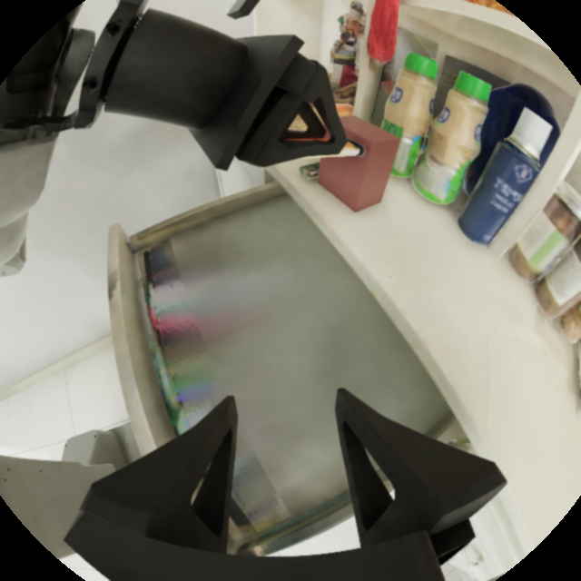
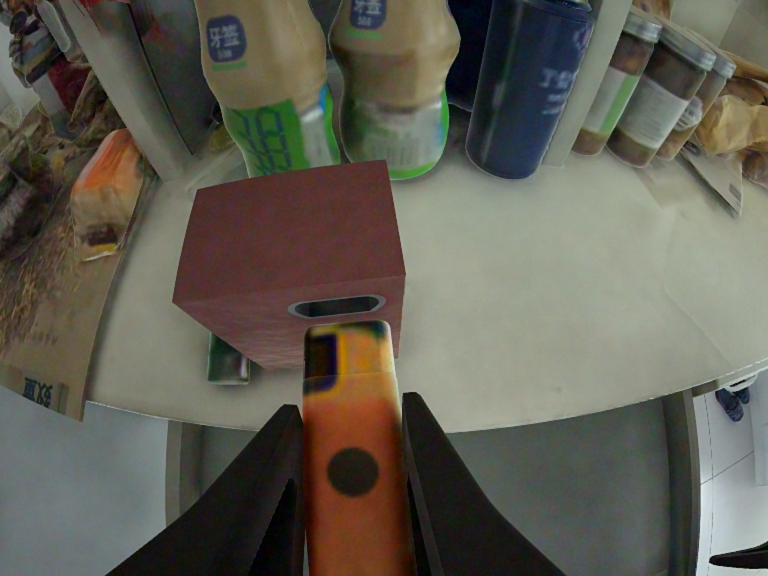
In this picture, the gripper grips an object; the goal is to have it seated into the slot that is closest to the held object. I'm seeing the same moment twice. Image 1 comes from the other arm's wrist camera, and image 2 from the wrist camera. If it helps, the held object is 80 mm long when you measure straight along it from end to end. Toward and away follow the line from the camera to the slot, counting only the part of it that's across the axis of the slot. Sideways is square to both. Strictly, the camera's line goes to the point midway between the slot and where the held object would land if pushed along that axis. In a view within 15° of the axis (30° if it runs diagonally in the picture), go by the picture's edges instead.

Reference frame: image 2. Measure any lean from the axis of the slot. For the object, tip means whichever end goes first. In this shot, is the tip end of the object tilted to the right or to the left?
It's tilted to the right.
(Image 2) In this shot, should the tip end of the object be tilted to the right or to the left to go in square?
It should be tilted to the left.
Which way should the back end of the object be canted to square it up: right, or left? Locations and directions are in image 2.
It should be canted right.
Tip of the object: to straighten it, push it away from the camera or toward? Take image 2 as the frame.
Toward
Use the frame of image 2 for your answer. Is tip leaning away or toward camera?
away
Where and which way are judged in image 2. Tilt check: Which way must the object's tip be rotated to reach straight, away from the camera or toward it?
The tip must be rotated 9.3° toward the camera.
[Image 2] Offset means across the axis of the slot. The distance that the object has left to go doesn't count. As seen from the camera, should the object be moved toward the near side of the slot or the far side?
far
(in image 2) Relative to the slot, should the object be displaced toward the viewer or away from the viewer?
Away from the viewer
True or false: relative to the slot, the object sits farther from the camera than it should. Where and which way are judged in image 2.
False
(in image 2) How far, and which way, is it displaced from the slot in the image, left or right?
2.3 mm right
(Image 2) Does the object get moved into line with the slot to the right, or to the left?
left
